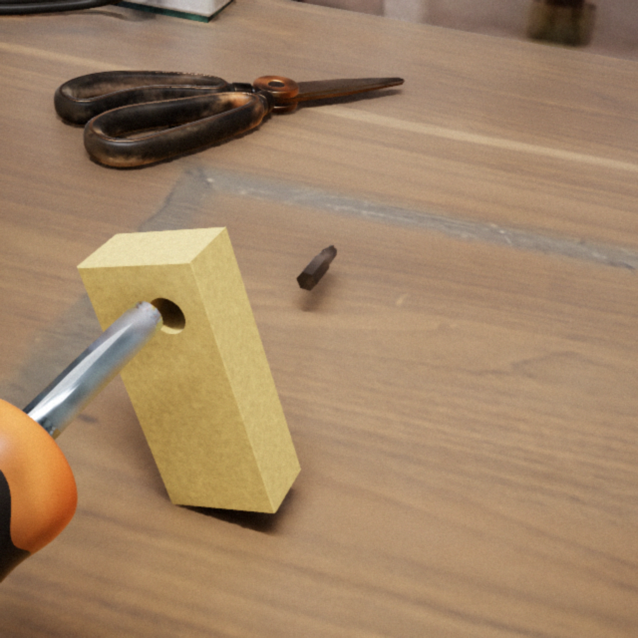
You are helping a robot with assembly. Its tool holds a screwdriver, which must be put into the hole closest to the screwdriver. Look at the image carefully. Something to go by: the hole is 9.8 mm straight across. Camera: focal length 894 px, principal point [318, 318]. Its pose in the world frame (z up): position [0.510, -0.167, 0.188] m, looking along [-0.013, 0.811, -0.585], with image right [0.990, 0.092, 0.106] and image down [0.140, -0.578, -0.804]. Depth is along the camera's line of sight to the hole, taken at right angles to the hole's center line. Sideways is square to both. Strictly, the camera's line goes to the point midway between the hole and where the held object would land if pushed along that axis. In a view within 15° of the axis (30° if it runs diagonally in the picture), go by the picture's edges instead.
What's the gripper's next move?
Shift the screwdriver 0.003 m to the right and 0.002 m away from the viewer. Then guide it straight in.

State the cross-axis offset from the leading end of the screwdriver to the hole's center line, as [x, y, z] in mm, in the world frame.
[1.1, -0.3, -3.8]

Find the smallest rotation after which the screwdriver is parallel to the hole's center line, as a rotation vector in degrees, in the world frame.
[-1, 0, 0]

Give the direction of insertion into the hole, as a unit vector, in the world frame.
[0.28, 0.96, 0.00]

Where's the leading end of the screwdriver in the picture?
[147, 316]

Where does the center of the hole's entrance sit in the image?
[166, 316]

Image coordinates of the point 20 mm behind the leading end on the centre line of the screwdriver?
[96, 367]

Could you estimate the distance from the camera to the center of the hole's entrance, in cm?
21.1 cm

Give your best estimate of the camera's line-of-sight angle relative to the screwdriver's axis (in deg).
47

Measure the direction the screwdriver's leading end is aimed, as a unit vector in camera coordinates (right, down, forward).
[0.37, -0.52, 0.77]

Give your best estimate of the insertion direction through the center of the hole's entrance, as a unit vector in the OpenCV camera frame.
[0.37, -0.52, 0.77]
